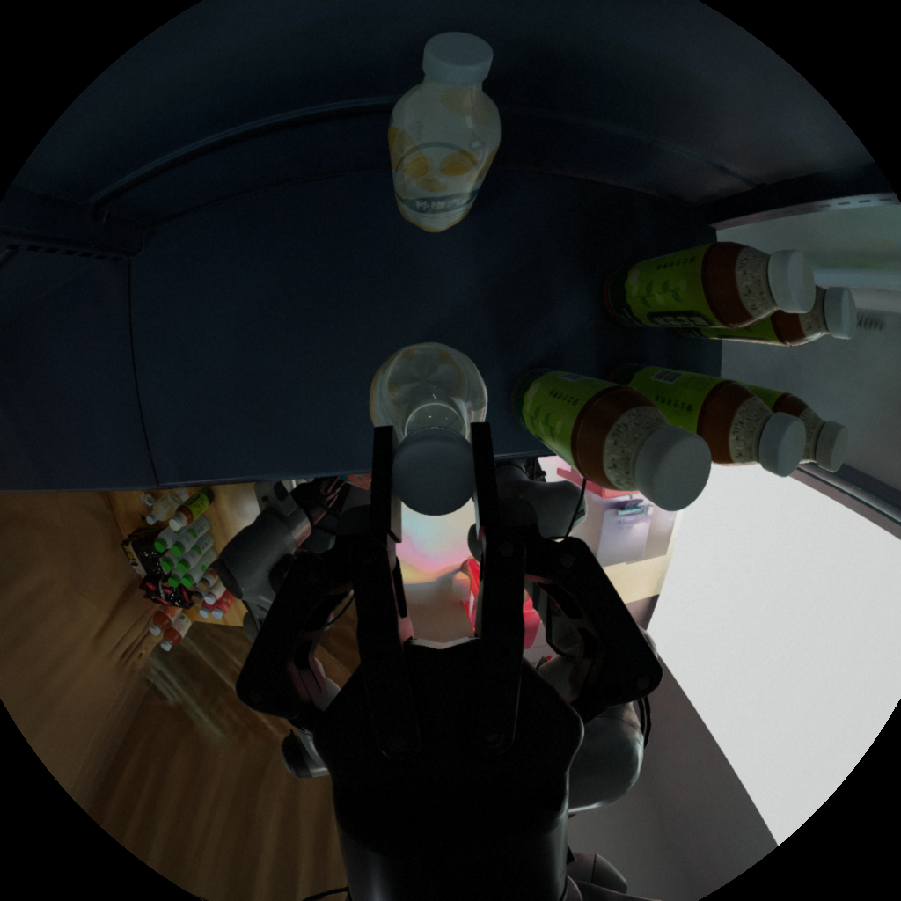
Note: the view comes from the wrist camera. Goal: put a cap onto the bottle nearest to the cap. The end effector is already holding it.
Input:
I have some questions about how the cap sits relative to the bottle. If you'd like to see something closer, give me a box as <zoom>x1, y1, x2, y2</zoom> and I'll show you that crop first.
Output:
<zoom>360, 380, 550, 570</zoom>
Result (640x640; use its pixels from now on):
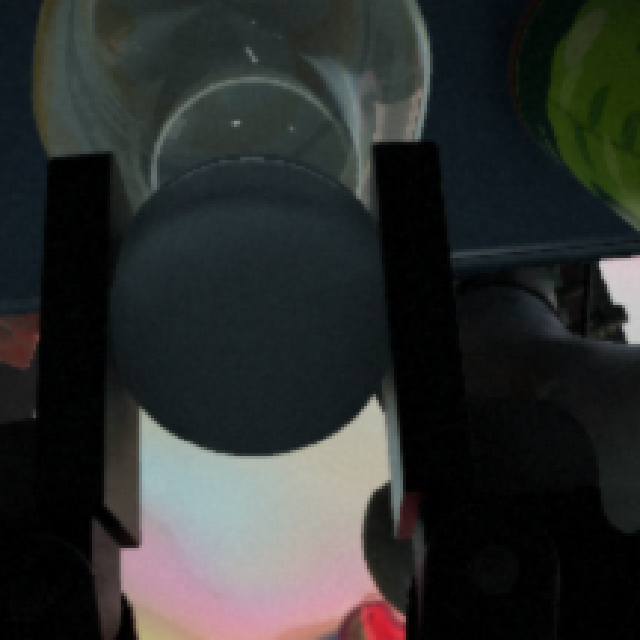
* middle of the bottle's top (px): (252, 179)
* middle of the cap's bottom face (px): (253, 281)
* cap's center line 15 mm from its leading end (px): (252, 333)
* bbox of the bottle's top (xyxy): [140, 69, 363, 284]
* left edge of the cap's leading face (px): (121, 300)
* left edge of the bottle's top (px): (141, 197)
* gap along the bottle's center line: 2 mm
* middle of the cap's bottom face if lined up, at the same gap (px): (253, 185)
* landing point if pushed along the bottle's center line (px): (252, 274)
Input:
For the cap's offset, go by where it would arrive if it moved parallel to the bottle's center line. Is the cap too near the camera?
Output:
No
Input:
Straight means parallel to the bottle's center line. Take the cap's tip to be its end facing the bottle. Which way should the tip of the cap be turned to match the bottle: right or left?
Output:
Left
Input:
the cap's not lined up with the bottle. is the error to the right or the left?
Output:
to the left
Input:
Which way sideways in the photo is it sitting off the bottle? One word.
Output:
left
